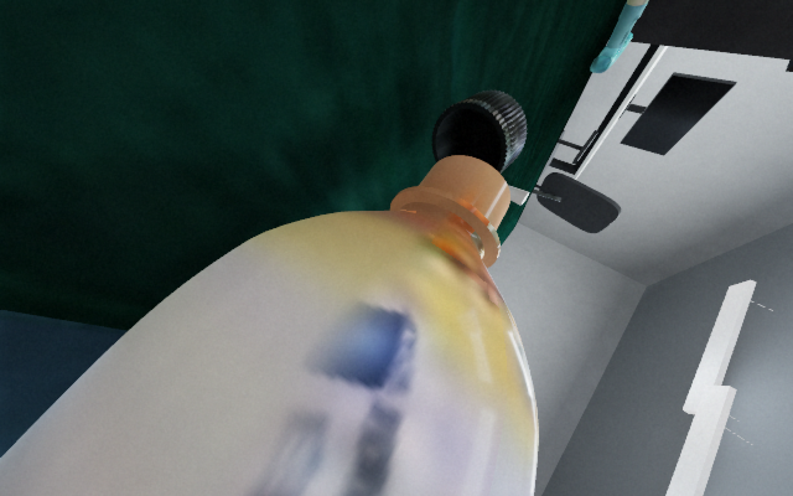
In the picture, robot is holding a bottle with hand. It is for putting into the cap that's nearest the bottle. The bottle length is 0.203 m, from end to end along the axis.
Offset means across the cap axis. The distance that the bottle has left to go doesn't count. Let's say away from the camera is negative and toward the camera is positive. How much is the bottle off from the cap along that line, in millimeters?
+7.2 mm
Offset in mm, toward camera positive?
7.2 mm
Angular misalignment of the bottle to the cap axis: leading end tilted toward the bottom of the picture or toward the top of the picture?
up
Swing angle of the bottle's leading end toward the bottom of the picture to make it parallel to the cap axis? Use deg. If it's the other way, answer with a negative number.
13
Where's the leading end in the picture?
(466, 191)
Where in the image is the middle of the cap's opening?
(465, 149)
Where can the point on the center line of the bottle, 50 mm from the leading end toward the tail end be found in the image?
(368, 347)
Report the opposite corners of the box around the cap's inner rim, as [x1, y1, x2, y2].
[435, 109, 501, 183]
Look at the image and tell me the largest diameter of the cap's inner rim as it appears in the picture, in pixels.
76 px
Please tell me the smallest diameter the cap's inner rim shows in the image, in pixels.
64 px
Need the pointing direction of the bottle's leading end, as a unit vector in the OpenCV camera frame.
[0.54, -0.76, 0.37]
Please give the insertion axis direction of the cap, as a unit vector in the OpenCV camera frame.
[0.68, -0.59, 0.43]
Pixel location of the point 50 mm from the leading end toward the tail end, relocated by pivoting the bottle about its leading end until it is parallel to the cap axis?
(330, 311)
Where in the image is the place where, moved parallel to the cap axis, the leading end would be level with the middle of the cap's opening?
(499, 163)
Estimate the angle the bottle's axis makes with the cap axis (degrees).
13°
